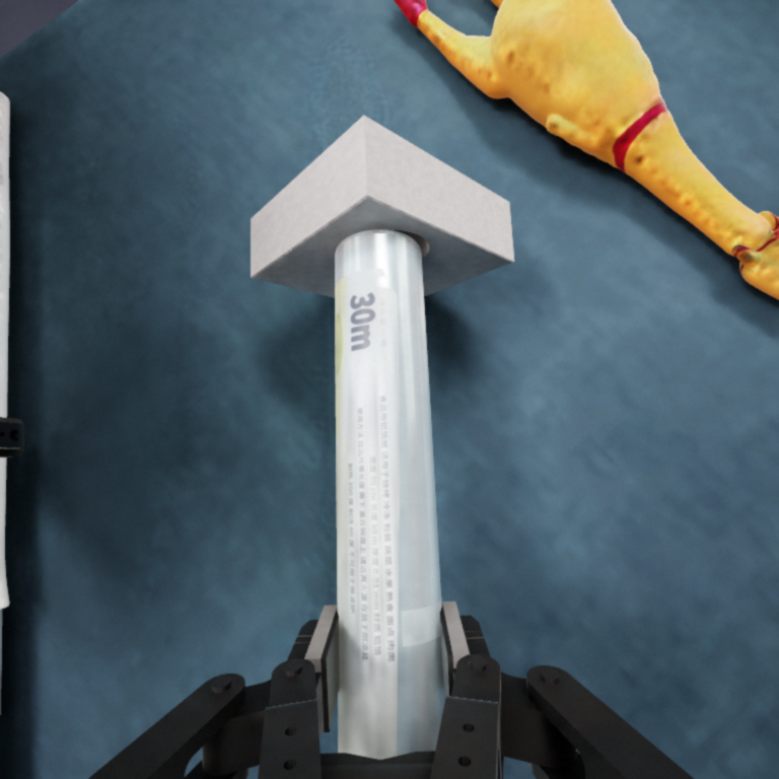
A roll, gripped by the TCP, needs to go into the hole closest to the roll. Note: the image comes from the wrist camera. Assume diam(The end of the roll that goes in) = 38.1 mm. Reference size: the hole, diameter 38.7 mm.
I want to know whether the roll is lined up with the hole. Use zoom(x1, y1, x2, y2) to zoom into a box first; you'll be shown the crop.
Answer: zoom(160, 120, 600, 560)
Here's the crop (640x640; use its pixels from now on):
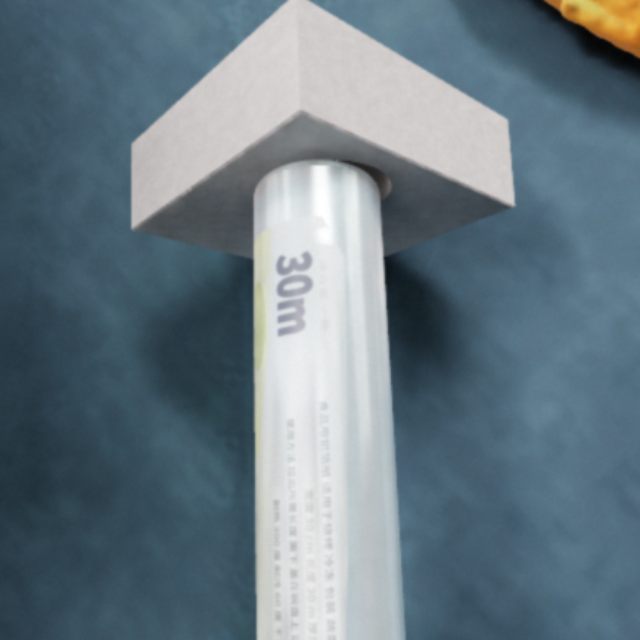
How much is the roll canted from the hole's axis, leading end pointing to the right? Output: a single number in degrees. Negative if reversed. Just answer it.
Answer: 0
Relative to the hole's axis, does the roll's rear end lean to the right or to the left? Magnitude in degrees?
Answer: 0°
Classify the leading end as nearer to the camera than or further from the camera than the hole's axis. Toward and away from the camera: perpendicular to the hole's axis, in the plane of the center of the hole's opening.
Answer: Nearer
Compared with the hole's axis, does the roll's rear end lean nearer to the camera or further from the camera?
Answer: Nearer
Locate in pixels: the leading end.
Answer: (316, 191)
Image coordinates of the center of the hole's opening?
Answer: (328, 190)
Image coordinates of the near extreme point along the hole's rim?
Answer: (327, 160)
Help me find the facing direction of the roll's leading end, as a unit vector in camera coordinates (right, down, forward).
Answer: [-0.04, -0.97, 0.23]
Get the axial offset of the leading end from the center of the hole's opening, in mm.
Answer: 1.7 mm
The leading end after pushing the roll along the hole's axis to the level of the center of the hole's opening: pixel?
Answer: (316, 186)
